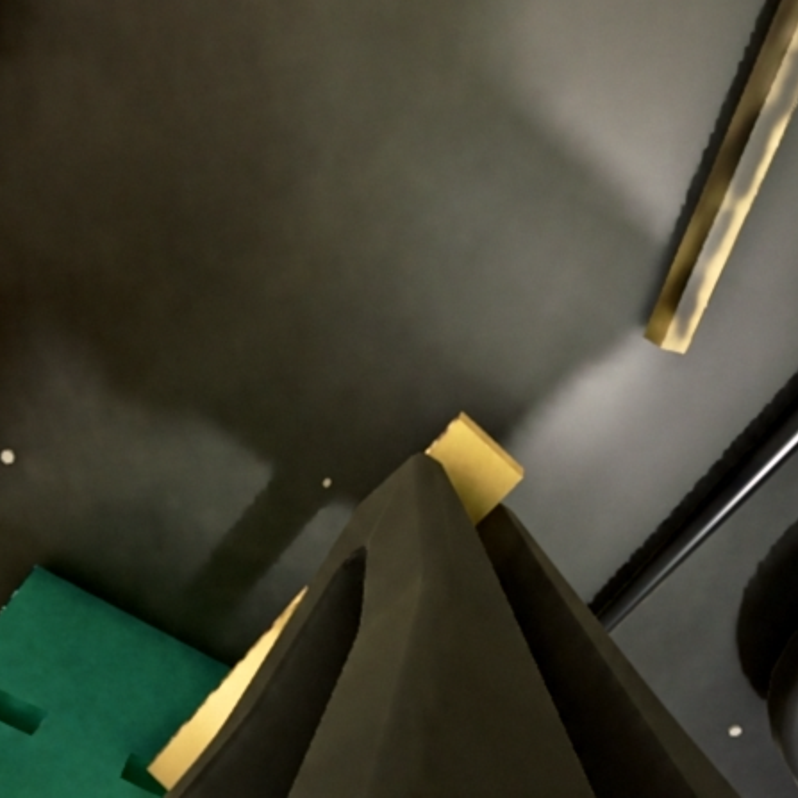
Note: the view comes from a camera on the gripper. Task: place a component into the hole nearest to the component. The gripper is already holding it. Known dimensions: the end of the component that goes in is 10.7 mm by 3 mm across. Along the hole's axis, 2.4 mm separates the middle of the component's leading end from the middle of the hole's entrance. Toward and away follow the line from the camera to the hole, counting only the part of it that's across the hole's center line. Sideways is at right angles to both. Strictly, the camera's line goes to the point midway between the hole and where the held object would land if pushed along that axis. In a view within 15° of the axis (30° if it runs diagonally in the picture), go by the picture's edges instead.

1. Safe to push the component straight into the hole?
Not yet. Turn the component 16° anticlockwise, as seen from its rear end. Shift the component 2.7 mm to the left. Then slide it straight in.
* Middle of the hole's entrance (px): x=156, y=779
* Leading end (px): x=172, y=784
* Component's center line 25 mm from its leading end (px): x=245, y=708
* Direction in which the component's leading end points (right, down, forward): [-0.59, 0.72, 0.37]
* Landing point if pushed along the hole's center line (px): x=166, y=791
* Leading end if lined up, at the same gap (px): x=162, y=773
